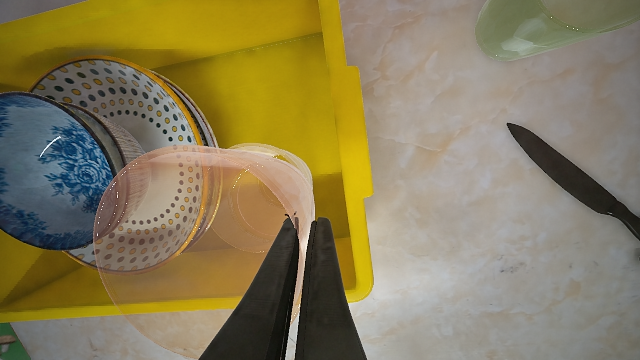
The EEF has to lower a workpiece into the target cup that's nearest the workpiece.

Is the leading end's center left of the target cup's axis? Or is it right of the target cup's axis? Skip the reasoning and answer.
Right
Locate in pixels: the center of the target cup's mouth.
[253, 199]
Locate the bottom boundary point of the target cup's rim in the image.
[255, 250]
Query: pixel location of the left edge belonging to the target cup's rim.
[202, 198]
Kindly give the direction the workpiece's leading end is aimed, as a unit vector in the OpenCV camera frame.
[0.12, -0.16, 0.98]
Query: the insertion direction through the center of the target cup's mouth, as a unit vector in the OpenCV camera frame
[0.12, -0.15, 0.98]
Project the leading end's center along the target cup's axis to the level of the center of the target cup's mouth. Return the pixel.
[273, 200]
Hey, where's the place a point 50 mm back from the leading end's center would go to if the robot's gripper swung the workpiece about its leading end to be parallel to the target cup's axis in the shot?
[242, 223]
